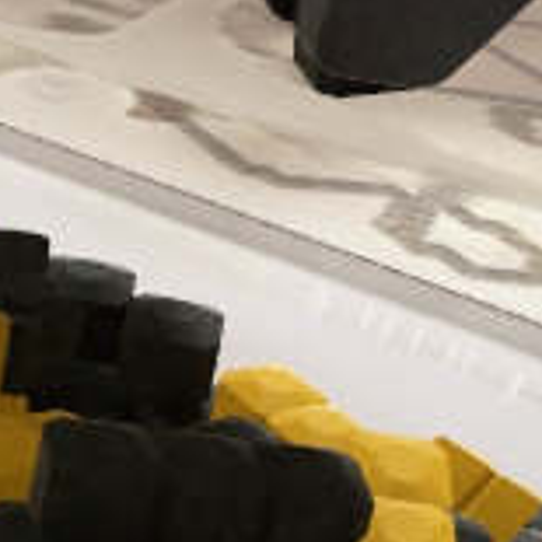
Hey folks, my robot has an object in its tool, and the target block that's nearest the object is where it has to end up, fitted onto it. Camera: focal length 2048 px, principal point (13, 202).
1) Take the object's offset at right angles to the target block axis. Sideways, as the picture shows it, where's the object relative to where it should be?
Too far left

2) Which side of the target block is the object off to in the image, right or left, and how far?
Left, 3 mm

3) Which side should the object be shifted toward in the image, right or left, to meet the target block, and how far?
Right, 3 mm

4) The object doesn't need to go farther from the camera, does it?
No, it doesn't.

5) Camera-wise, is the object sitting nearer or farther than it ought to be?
farther

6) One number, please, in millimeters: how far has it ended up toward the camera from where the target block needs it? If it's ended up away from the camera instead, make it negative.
-3 mm

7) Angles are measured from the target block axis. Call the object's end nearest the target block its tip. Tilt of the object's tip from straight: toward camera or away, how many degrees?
Away, 7°

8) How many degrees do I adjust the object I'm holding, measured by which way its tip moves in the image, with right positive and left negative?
-8°
